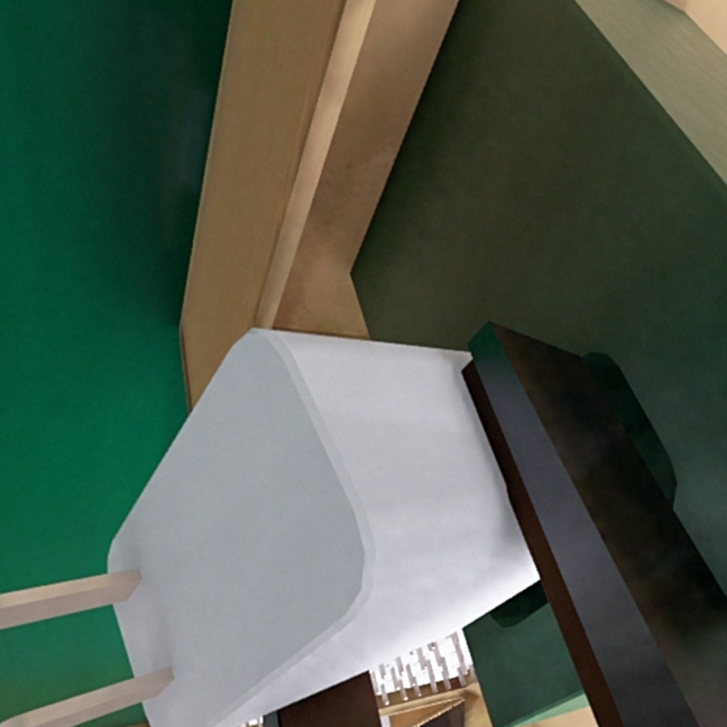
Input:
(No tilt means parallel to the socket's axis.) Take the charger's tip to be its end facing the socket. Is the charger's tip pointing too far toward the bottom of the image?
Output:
No
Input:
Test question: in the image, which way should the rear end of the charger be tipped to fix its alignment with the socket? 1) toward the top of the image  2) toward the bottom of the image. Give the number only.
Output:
1
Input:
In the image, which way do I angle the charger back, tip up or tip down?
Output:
Tip down
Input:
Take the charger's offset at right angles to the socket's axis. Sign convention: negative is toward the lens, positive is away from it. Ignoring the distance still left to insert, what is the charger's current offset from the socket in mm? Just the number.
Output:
3
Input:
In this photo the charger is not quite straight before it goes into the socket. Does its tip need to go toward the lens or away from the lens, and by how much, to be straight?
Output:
Toward the lens, 18°
